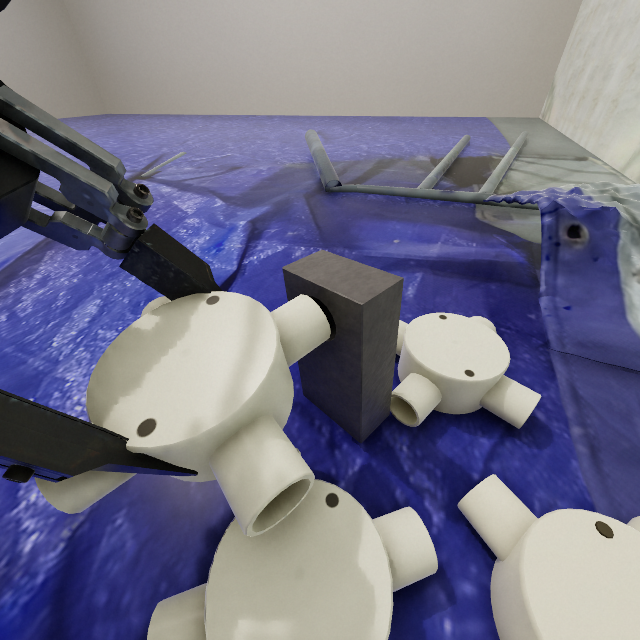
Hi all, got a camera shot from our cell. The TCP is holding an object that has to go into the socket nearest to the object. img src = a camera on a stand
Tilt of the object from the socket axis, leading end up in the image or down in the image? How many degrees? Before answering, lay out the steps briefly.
Leading end at (314, 316)
50 mm back along its center line: (219, 378)
If it were straight, that would be at (219, 373)
The difference has a component of 4.3 px down in the image
At about 2.51 px/mm, that's 4.3 / 2.51 = 1.7 mm
Its rear end leans asin(1.7 / 50) = 2° that way, so its leading end points up in the image
Final answer: up, 2°
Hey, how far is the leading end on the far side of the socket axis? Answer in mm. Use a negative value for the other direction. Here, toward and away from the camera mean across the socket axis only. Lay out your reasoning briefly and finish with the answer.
Leading end at (314, 316), socket at (318, 319)
Gap along the axis ≈ 4.8 mm
Pushed straight in, it lands at (322, 312)
Its miss has a component of 7.1 px closer to the camera
Scale that way ≈ 1.07 px/mm
Offset = 7.1 / 1.07 = 6.6 mm
Final answer: -6.6
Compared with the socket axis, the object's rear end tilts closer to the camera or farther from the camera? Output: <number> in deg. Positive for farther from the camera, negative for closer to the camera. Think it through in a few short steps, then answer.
If it were straight, the object would be seen about 59° from end-on
It's seen about 69° from end-on
Its rear end leans 69 - 59 = 10° farther from the camera, so its leading end points closer to the camera
Final answer: 10
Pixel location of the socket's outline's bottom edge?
(331, 341)
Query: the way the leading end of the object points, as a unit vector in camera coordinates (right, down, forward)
[0.78, -0.51, 0.37]
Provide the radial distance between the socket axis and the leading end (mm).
6.9 mm
